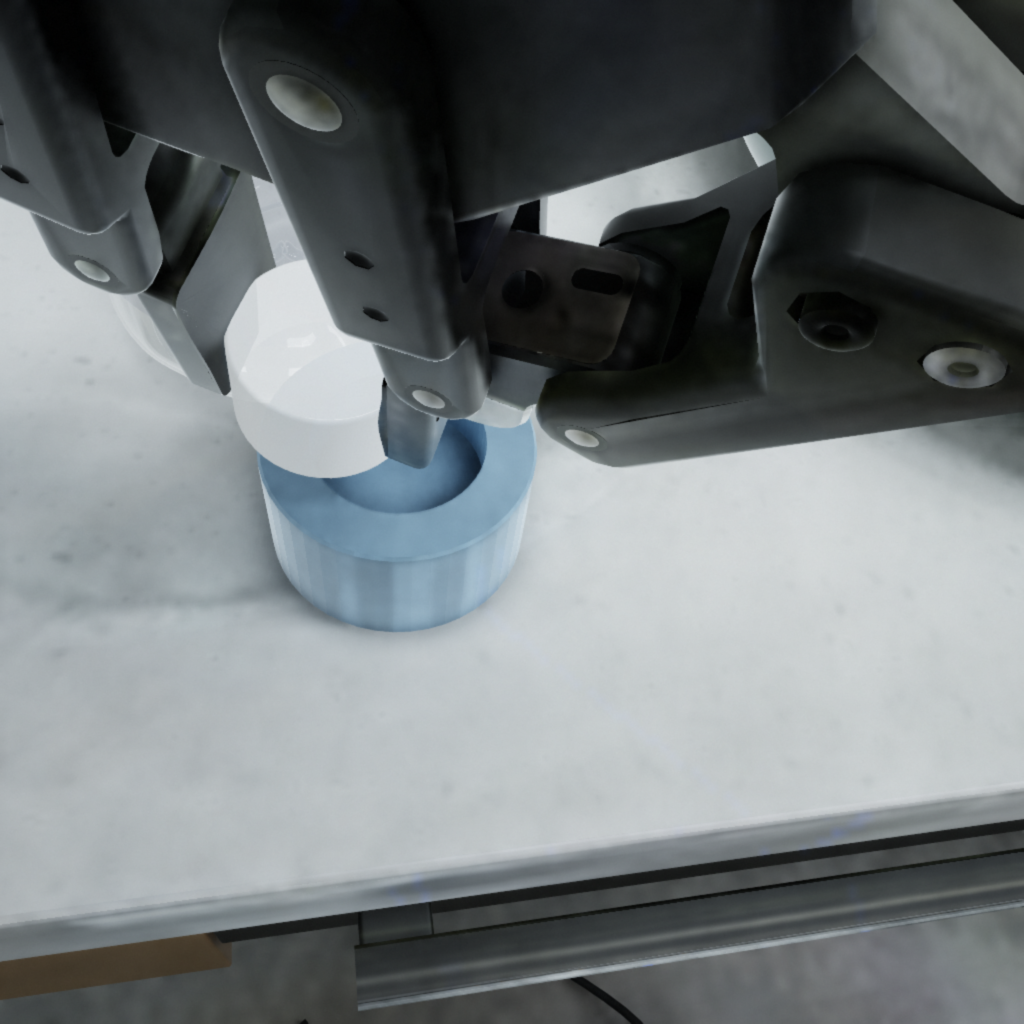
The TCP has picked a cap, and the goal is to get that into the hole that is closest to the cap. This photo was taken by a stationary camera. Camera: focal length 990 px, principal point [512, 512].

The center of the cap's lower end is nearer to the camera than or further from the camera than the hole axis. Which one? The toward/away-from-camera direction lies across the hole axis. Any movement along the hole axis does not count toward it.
Further
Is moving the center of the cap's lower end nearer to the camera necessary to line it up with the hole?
Yes
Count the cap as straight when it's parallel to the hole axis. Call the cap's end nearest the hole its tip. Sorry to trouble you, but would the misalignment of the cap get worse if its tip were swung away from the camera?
Yes
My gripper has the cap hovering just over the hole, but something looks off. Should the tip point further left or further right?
Further right.
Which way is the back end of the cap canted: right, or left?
It's canted right.
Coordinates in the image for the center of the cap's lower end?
[326, 397]
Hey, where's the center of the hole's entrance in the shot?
[398, 439]
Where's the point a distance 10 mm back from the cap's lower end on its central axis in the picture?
[326, 364]
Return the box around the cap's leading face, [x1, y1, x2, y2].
[233, 322, 416, 478]
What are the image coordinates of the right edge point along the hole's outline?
[486, 436]
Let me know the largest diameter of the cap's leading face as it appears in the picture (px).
183
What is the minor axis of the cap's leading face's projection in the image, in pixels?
155
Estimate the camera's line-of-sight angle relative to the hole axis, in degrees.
37
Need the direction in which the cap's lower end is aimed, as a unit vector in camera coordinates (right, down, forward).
[-0.17, 0.41, 0.90]
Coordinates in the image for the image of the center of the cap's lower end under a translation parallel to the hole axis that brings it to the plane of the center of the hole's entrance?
[329, 432]
